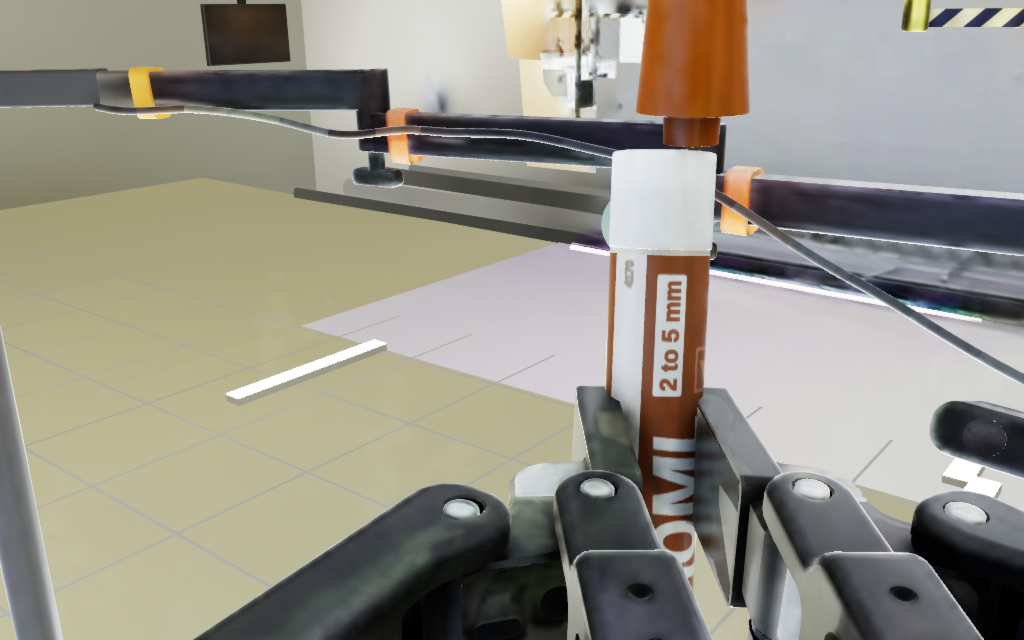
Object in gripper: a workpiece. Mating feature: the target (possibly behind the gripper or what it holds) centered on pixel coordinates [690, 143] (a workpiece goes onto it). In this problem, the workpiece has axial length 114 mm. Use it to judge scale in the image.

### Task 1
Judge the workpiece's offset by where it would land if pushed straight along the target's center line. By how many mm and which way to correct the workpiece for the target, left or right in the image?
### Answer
4.4 mm right
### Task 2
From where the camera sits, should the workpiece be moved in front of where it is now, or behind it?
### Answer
in front
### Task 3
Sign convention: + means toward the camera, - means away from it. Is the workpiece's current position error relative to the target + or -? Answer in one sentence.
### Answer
The error is -.
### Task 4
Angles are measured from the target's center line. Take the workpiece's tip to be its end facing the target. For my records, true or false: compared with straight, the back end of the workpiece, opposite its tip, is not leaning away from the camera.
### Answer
True
